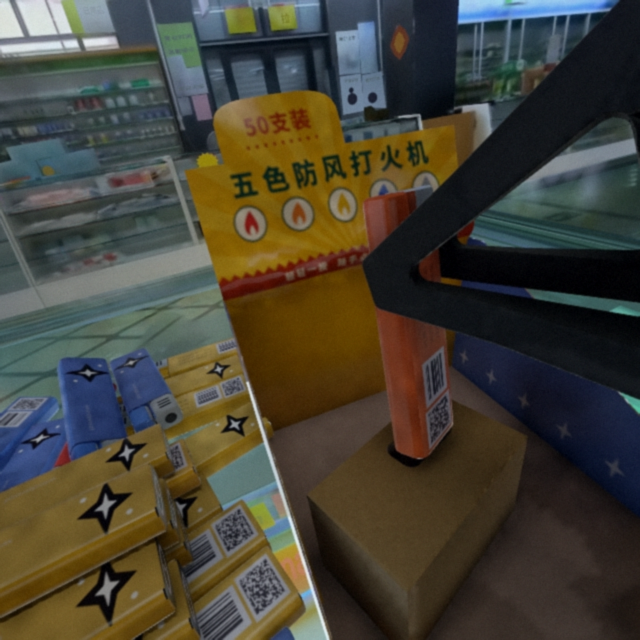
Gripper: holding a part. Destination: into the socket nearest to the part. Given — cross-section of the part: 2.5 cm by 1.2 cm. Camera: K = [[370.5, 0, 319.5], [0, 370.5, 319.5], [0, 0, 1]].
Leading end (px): (425, 435)
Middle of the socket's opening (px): (420, 438)
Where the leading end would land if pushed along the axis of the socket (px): (425, 444)

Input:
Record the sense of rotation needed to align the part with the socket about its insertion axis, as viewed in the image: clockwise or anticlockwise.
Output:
clockwise

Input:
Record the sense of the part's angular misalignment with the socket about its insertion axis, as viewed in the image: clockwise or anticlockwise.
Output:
anticlockwise

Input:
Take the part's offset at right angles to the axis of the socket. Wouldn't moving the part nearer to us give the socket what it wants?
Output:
No

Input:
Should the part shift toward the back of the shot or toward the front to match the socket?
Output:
Toward the back

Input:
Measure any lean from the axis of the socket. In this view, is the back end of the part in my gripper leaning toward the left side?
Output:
Yes

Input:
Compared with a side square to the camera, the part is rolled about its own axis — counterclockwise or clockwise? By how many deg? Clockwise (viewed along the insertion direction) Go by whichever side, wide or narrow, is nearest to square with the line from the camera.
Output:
30.8° clockwise

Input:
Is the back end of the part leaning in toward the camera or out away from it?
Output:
away
